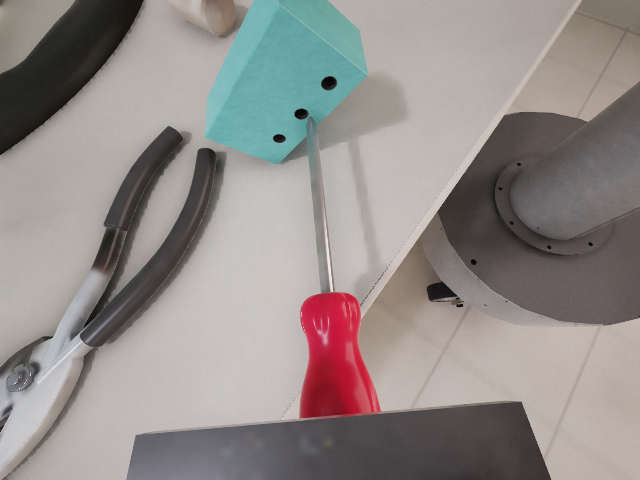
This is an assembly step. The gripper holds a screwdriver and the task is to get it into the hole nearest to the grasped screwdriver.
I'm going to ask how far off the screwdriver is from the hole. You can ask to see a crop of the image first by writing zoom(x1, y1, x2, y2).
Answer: zoom(270, 80, 370, 180)
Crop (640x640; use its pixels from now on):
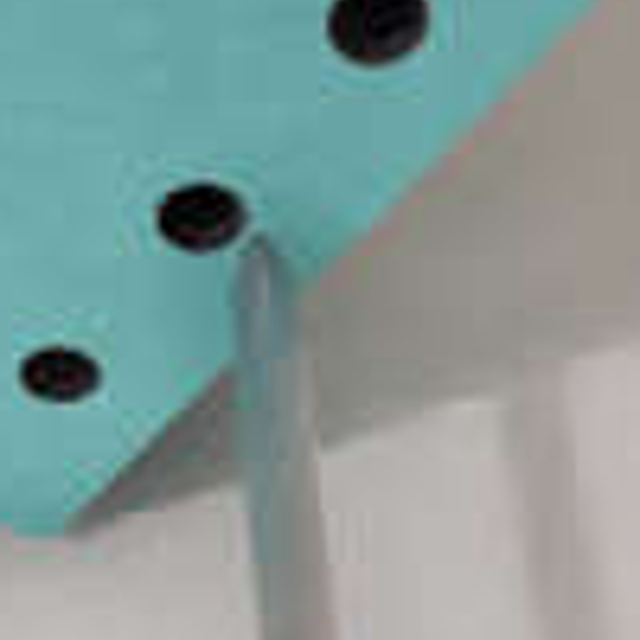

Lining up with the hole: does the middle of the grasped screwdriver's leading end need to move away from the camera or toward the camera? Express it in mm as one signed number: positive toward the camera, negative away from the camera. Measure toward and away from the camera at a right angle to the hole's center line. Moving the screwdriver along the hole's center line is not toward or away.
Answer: -0.1

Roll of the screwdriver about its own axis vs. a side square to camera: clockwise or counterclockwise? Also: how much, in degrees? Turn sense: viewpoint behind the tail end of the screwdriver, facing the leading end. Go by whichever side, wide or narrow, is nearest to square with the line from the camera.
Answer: 27.0° clockwise
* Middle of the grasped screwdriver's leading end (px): [257, 236]
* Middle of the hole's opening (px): [201, 218]
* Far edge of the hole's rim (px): [204, 250]
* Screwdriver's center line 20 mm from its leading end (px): [276, 436]
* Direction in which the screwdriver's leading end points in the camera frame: [-0.09, -0.93, 0.35]
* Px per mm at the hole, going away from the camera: 9.6
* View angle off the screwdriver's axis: 44.5°
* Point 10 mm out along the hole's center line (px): [208, 317]
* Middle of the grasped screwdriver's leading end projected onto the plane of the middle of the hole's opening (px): [254, 213]
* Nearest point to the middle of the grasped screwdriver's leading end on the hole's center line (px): [203, 242]
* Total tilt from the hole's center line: 1.3°
